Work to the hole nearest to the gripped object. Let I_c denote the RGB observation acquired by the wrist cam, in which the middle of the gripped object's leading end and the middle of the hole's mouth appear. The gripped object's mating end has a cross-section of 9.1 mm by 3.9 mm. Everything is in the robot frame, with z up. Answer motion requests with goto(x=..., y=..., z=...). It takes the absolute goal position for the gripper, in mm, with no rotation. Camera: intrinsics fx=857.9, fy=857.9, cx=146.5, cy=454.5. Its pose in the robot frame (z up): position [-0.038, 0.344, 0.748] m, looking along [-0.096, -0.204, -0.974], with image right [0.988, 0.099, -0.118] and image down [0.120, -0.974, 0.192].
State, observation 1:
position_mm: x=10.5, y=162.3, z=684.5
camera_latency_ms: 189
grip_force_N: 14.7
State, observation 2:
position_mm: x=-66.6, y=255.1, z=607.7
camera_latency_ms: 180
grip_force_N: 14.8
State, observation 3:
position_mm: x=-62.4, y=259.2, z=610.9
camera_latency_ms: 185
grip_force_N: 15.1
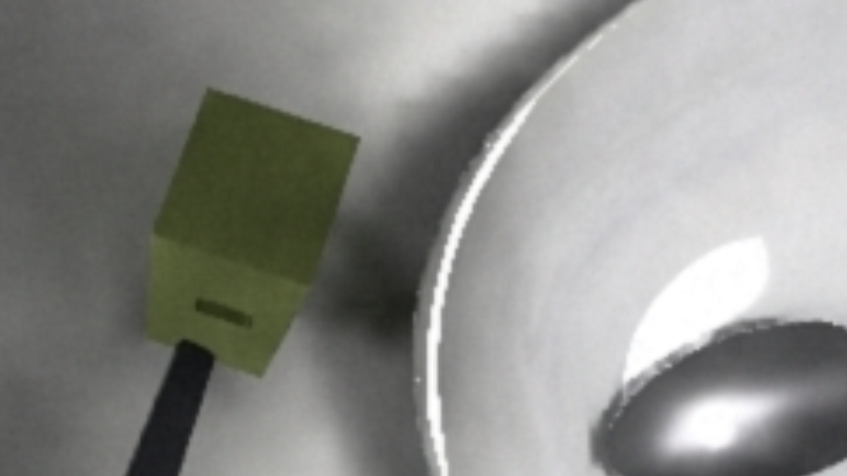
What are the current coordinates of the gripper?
x=-62.4, y=259.2, z=610.9

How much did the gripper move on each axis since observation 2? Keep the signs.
x=4.2, y=4.1, z=3.2
